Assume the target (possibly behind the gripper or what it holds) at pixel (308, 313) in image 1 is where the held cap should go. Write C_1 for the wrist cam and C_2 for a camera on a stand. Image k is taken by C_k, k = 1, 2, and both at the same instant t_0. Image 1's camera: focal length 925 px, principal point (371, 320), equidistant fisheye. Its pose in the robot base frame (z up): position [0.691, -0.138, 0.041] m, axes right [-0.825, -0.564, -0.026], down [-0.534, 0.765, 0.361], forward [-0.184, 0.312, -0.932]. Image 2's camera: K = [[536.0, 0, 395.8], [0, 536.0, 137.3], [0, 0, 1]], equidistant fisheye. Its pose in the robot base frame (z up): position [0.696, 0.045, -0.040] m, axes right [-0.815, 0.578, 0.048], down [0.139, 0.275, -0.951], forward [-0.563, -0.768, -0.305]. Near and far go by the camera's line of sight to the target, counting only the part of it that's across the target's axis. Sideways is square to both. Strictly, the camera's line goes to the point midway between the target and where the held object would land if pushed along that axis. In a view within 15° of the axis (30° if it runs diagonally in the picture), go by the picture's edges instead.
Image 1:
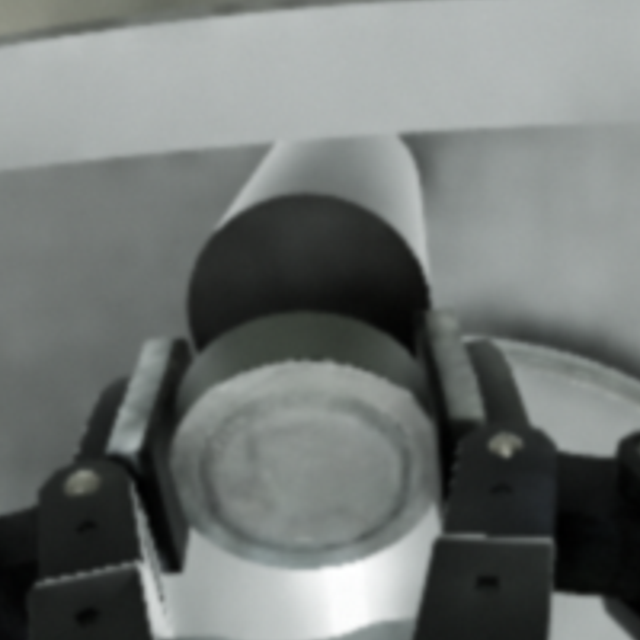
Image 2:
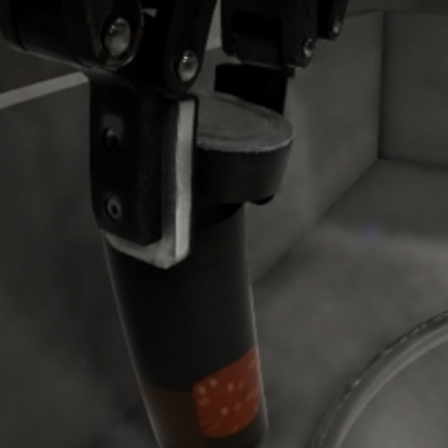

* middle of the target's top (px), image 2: (170, 200)
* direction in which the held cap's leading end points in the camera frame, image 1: [-0.08, -0.54, 0.84]
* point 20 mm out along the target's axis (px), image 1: (295, 363)
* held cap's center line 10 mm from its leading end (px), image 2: (210, 125)

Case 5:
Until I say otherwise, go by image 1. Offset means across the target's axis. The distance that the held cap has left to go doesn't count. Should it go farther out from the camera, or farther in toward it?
Farther in toward the camera, 12.7 mm.
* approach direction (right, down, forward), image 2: [-0.05, 0.95, 0.30]
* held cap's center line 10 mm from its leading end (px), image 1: (305, 464)
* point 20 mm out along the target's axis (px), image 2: (162, 127)

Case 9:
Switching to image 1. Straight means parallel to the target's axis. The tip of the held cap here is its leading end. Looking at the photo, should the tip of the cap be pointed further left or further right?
It should be pointed further right.

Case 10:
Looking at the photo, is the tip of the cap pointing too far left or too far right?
It's pointing too far left.

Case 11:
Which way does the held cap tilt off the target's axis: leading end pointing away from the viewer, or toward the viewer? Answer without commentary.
toward

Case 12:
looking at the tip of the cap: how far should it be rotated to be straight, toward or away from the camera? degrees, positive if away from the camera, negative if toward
+10°
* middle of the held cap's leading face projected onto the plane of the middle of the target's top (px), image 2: (207, 211)
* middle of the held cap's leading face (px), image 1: (304, 421)
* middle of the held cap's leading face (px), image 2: (203, 163)
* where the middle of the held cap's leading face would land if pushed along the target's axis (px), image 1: (311, 386)

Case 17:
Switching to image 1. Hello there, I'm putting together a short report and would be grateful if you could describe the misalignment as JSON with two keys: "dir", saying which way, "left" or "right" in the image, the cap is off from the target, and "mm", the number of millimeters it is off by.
{"dir": "right", "mm": 3.1}
